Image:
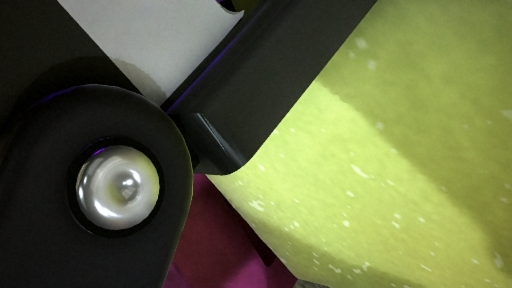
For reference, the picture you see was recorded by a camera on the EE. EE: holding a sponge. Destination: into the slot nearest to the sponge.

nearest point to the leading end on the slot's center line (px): [253, 138]
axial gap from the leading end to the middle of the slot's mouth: 7 mm
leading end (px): [235, 147]
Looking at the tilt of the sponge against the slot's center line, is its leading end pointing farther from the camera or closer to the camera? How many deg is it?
14° farther
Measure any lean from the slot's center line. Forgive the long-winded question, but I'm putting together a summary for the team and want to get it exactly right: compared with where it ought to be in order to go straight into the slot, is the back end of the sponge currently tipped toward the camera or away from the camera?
Toward
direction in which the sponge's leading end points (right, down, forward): [-0.58, 0.02, 0.81]
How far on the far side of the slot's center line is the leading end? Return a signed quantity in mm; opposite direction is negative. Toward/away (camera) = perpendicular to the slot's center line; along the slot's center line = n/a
-6
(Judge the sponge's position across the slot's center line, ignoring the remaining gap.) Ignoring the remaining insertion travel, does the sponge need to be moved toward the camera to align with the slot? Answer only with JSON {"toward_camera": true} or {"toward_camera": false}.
{"toward_camera": false}
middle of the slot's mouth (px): [230, 139]
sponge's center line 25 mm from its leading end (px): [311, 144]
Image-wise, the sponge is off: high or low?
Low
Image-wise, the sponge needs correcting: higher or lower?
Higher
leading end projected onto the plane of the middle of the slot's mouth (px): [211, 147]
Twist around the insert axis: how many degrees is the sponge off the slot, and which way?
4°, counterclockwise
